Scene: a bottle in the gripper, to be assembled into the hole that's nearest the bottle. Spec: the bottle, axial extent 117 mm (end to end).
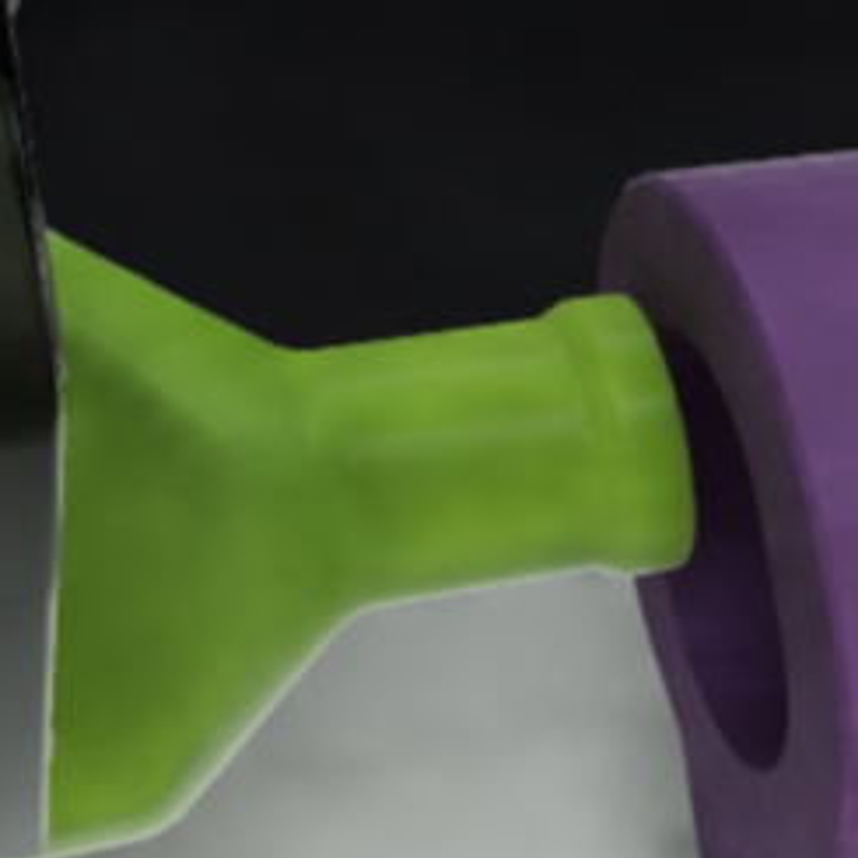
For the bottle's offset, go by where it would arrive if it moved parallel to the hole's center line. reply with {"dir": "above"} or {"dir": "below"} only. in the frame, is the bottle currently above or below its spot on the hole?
{"dir": "above"}
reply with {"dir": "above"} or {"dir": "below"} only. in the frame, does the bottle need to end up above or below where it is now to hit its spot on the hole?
{"dir": "below"}
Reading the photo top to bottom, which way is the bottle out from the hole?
Toward the top
